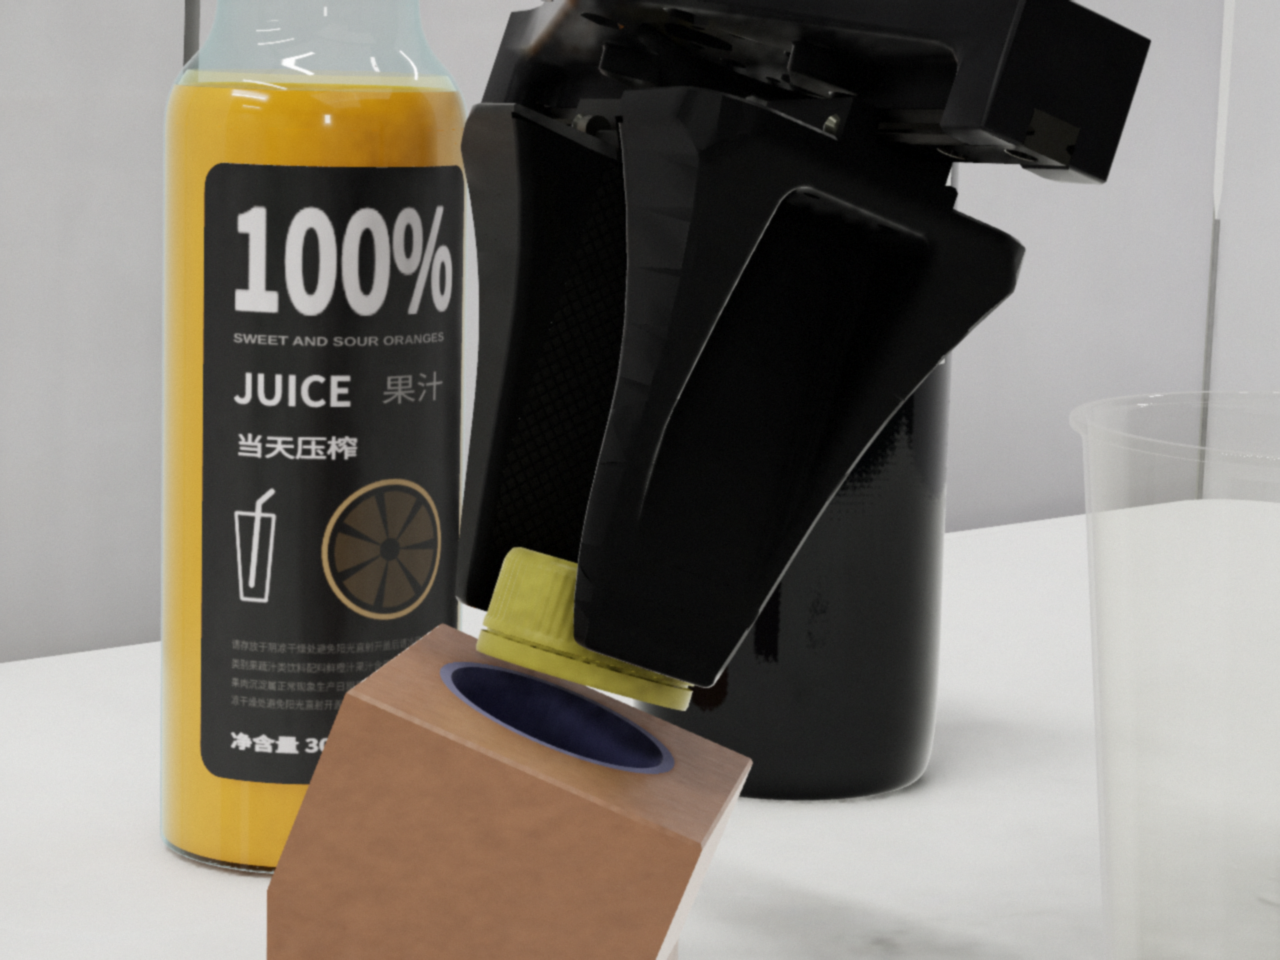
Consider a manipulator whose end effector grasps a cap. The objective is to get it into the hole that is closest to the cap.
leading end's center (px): (580, 680)
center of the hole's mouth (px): (557, 716)
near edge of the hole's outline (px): (546, 743)
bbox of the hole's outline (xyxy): [451, 667, 662, 768]
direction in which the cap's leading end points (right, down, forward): [-0.28, 0.96, -0.03]
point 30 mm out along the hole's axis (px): (639, 519)
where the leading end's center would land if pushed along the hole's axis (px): (567, 712)
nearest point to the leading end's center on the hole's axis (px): (571, 683)
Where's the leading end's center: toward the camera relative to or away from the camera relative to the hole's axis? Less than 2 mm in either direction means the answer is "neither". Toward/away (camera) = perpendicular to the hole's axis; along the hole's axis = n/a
away
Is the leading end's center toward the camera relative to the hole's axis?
no
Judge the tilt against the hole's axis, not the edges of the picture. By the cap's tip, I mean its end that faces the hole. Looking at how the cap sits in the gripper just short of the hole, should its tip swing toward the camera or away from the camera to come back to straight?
Its tip should swing 11° away from the camera.
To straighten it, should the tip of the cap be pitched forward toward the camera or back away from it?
The tip should be pitched back away from the camera.
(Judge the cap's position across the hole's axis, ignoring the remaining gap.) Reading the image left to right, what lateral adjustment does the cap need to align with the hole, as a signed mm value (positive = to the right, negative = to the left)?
-1.1 mm
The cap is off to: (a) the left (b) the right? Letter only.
b
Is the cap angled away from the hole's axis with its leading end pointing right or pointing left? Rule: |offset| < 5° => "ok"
right
